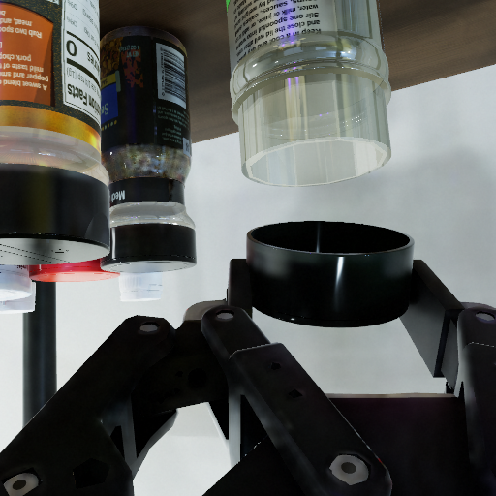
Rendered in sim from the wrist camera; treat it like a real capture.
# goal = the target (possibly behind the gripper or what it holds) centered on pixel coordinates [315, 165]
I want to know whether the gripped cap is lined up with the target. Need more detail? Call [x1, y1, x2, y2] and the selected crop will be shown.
[180, 70, 480, 370]
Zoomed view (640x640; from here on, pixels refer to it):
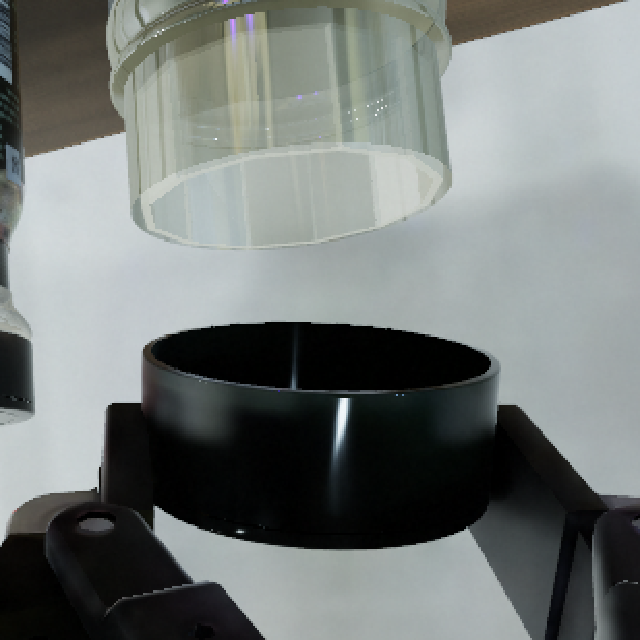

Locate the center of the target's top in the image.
(288, 204)

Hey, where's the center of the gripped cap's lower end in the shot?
(316, 351)

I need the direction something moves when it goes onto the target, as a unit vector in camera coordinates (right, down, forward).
[-0.06, -0.98, 0.16]

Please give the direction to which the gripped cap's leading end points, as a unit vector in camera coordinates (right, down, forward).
[0.01, -0.97, -0.23]

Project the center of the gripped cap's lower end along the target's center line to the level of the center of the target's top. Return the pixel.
(302, 199)

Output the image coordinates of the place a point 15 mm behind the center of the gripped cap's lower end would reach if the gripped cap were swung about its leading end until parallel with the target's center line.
(325, 448)

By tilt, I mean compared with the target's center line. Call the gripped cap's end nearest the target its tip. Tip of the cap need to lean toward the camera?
No

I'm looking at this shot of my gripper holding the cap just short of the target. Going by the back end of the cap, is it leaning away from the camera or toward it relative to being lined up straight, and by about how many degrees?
Away from the camera, 22°

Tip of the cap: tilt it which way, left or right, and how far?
8° to the left

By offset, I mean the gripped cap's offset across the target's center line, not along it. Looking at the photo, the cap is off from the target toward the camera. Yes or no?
Yes
